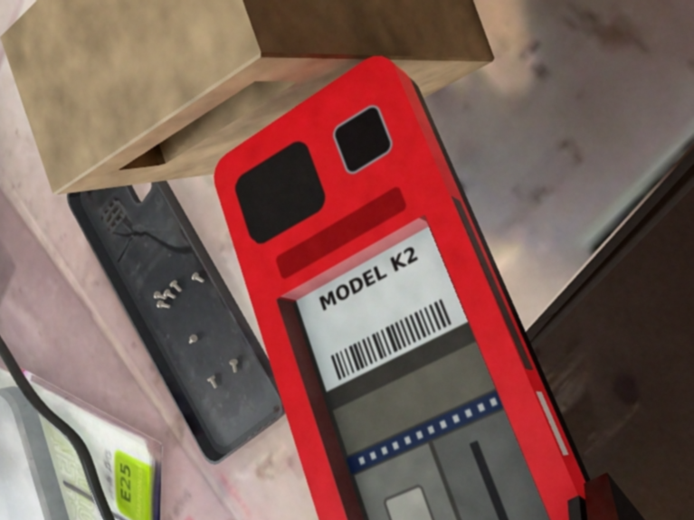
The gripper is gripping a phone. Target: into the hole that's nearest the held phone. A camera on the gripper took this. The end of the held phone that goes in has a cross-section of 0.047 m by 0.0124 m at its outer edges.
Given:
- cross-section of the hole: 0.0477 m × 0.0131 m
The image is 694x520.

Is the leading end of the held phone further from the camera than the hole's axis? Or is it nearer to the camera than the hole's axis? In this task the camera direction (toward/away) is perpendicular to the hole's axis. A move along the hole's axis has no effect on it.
Nearer

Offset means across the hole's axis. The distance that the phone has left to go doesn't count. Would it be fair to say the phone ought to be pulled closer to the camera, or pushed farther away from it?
pushed

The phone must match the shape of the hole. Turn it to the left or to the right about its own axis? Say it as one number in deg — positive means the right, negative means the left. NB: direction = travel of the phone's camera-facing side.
-14

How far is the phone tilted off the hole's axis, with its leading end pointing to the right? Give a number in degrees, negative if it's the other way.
0

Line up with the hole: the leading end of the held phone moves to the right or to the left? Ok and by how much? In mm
Left, 22 mm

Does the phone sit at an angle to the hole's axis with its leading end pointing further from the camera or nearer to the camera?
Further

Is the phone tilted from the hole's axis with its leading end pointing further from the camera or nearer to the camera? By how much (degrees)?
Further, 18°

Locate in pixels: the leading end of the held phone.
[308, 118]

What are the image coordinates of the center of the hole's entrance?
[203, 127]

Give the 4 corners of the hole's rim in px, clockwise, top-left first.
[117, 170], [254, 81], [299, 80], [162, 165]

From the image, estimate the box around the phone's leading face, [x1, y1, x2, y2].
[213, 49, 407, 176]

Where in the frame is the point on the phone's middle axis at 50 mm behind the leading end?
[387, 330]

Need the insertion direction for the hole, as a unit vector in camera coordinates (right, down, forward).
[-0.33, -0.94, 0.05]

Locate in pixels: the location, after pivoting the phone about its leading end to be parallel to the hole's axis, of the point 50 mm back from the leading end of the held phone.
[387, 340]

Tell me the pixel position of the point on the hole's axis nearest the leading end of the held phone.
[212, 153]

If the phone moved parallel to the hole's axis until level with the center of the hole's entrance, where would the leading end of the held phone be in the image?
[299, 92]
